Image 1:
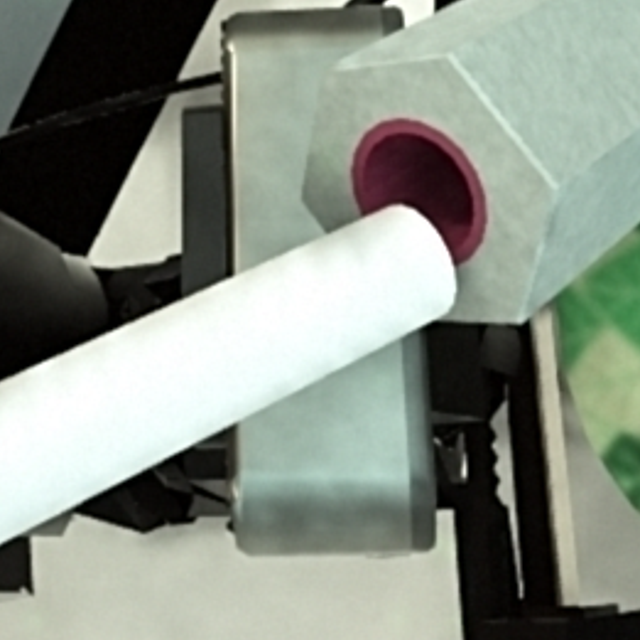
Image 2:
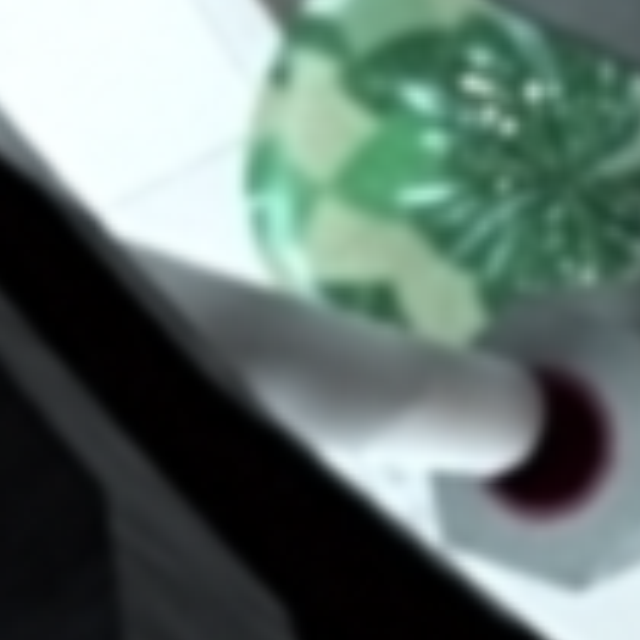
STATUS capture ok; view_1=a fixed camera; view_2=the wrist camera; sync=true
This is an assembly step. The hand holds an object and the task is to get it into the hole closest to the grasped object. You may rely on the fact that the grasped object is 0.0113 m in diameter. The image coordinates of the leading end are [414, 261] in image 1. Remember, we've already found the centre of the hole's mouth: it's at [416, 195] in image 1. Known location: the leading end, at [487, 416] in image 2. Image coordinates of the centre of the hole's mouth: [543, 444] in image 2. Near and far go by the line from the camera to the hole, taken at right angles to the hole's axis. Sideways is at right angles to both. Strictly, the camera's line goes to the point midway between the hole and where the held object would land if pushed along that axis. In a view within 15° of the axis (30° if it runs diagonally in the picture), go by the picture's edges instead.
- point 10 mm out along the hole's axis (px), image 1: [356, 234]
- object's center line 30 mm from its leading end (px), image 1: [147, 390]
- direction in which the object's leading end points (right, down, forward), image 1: [0.81, -0.30, 0.50]
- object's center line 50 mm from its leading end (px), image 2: [306, 377]
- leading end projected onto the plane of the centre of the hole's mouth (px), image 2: [506, 411]
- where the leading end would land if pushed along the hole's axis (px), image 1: [436, 245]

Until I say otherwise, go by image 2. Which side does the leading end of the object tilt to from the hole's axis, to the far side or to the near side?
far side

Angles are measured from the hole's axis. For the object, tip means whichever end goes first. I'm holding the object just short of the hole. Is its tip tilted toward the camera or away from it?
Away from the camera.

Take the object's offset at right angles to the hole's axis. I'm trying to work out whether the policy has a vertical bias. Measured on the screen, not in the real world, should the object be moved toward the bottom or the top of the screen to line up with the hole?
Bottom

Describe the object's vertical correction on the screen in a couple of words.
Move it down

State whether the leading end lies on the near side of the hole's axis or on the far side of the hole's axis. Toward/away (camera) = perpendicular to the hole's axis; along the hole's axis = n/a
far side

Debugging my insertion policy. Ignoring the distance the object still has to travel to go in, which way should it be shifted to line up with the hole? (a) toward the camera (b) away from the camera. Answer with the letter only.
a

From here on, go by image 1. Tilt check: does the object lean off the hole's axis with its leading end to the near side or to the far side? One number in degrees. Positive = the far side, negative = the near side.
-13

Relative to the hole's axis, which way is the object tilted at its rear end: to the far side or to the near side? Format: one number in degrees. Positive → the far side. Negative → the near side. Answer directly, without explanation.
13

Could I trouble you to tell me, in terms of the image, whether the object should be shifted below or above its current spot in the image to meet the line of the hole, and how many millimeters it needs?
Above, 5.1 mm

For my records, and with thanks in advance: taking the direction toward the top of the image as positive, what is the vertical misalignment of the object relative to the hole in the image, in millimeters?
-5.1 mm
